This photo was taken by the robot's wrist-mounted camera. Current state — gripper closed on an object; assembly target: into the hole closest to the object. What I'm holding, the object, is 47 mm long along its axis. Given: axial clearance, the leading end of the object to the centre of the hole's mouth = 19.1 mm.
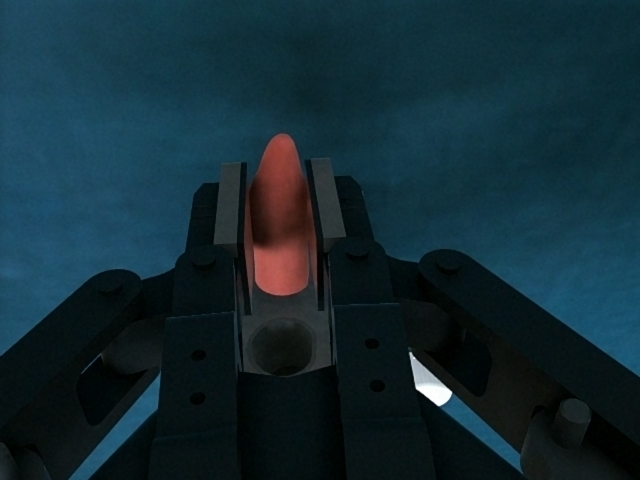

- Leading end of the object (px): (282, 277)
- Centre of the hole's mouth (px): (282, 348)
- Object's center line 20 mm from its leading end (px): (280, 221)
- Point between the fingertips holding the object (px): (278, 204)
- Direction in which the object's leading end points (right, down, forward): [-0.01, 0.79, 0.61]
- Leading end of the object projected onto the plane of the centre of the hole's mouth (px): (288, 313)

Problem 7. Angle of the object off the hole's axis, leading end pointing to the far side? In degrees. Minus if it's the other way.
-12.0

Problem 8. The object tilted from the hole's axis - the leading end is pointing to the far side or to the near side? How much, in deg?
12.0 degrees to the near side

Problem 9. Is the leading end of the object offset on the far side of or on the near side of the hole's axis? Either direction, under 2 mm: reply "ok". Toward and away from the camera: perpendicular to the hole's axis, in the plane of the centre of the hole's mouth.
Far side

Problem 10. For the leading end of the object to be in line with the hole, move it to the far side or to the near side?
Near side

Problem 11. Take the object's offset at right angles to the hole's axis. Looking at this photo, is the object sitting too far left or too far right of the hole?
It's sitting too far right.

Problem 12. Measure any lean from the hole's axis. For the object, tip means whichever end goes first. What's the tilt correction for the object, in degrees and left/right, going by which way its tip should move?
5.9° right
